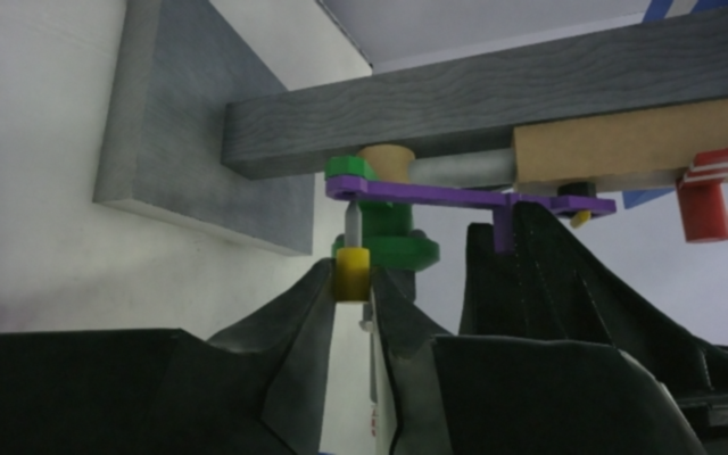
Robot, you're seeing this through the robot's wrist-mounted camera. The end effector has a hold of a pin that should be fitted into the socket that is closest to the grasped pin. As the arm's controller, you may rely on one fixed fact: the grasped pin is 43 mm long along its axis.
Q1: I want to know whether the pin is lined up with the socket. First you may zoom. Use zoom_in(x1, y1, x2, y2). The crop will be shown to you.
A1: zoom_in(290, 150, 410, 270)
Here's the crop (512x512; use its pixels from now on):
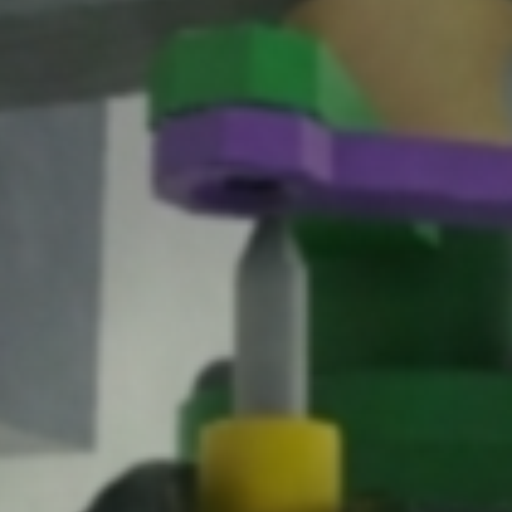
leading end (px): (271, 216)
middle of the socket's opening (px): (244, 193)
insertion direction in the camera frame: [0.01, -0.98, 0.21]
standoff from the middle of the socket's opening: 2 mm
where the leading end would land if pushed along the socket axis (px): (272, 195)
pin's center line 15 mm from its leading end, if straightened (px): (269, 364)
